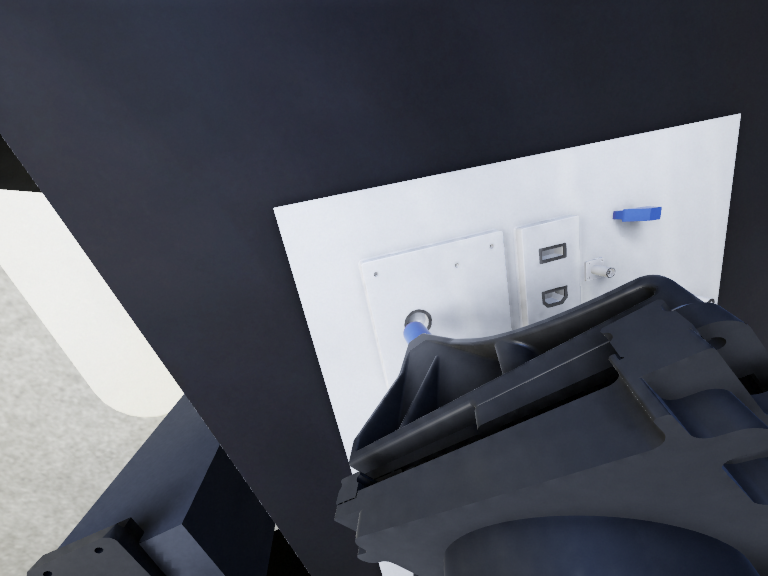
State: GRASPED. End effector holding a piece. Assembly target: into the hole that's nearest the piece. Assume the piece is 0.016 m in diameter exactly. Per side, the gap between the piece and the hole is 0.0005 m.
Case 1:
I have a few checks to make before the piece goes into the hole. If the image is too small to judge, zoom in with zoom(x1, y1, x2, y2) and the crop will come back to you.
zoom(350, 270, 450, 370)
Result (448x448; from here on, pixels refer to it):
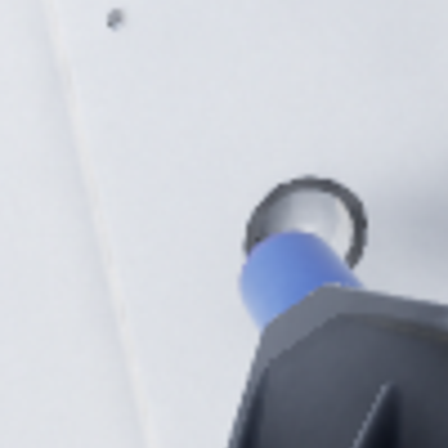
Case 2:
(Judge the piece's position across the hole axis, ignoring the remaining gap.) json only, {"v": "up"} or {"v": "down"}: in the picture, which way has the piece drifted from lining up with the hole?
{"v": "up"}
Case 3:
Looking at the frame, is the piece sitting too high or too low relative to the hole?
Too high
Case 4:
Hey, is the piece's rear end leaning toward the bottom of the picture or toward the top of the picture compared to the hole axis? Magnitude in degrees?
0°
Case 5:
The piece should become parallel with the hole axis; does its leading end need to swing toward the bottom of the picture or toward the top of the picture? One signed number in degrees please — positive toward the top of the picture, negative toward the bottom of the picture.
0
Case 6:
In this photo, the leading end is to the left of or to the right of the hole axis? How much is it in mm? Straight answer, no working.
10.8 mm left
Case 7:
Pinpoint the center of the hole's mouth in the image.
[305, 237]
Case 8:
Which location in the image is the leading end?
[290, 280]
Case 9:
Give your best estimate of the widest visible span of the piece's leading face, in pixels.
107
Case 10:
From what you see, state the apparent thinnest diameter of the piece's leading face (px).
97
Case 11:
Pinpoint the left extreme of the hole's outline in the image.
[257, 241]
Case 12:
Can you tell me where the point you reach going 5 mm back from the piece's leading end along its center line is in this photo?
[299, 293]
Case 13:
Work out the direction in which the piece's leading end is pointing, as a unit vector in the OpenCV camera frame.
[-0.17, -0.23, 0.96]
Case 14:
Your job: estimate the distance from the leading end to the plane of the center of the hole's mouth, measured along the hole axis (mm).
26.9
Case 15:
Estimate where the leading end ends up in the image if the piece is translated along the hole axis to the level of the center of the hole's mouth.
[245, 218]
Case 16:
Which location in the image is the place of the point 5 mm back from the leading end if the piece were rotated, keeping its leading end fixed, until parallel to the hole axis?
[299, 293]
